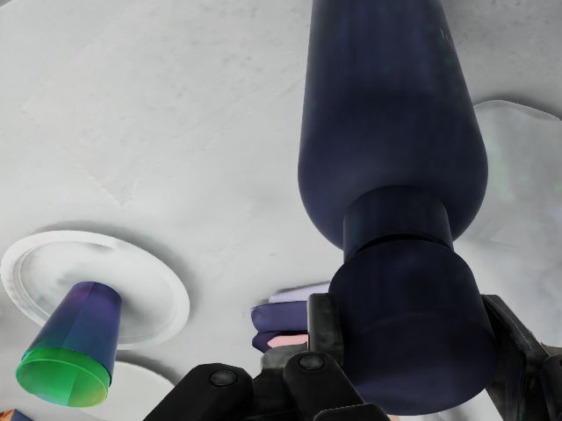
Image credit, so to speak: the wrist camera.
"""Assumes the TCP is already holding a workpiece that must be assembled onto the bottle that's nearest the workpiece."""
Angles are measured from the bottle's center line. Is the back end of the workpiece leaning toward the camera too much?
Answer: Yes
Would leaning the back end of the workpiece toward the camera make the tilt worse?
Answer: Yes
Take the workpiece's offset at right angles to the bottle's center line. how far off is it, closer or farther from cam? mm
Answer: closer, 11 mm
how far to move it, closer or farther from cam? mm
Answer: farther, 11 mm
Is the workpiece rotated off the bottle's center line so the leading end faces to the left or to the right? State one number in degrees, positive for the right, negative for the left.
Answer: -4
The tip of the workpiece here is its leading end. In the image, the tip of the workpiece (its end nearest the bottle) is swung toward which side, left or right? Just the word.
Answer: left
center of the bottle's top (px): [399, 268]
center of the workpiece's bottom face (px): [399, 292]
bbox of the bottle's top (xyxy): [343, 229, 456, 303]
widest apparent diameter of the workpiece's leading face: 148 px
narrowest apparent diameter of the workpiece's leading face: 100 px
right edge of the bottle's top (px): [457, 264]
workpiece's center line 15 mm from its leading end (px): [407, 332]
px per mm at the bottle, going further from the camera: 2.0
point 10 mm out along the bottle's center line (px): [401, 292]
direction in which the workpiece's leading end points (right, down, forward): [0.02, -0.62, 0.79]
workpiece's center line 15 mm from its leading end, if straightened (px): [404, 335]
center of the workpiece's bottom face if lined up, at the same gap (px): [403, 315]
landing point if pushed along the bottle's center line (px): [395, 245]
